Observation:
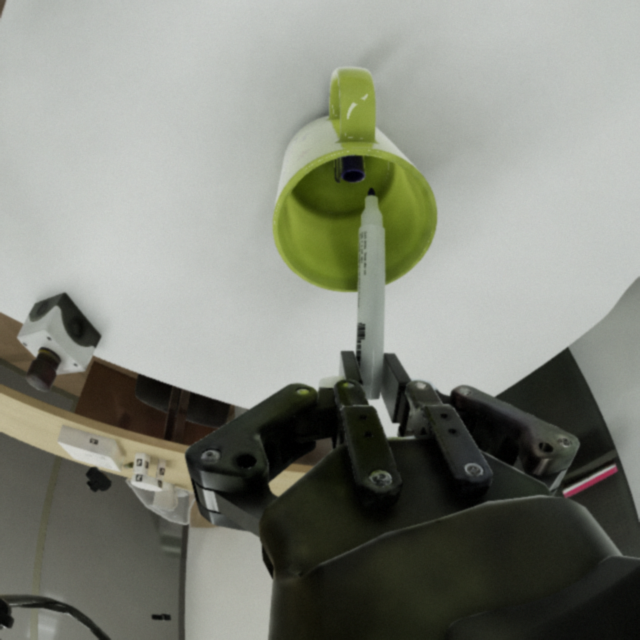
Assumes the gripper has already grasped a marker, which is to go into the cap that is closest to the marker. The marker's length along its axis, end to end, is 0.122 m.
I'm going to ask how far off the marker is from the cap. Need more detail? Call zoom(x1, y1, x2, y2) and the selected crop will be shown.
zoom(310, 140, 410, 240)
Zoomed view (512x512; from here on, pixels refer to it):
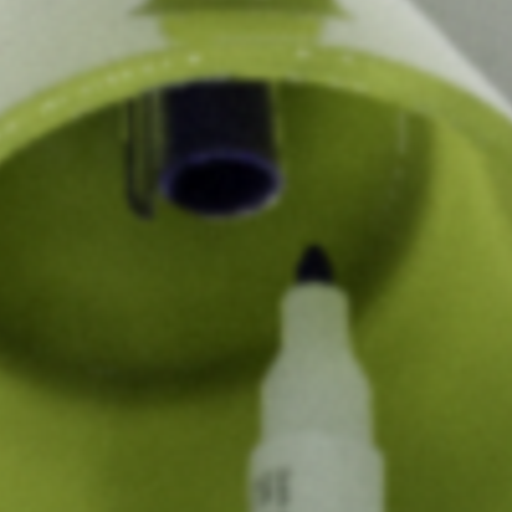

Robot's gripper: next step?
Tilt the marker's tail end 4° to the right, pivoting on its leading end. Move the marker 10.4 mm to the left and 3.6 mm away from the viewer. Then push it straight in.
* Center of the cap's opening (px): [222, 187]
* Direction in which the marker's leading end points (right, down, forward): [0.05, -0.99, 0.14]
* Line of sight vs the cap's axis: 57°
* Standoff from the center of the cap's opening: 11.5 mm
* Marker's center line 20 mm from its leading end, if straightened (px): [327, 394]
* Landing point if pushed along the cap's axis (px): [306, 166]
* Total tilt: 4°
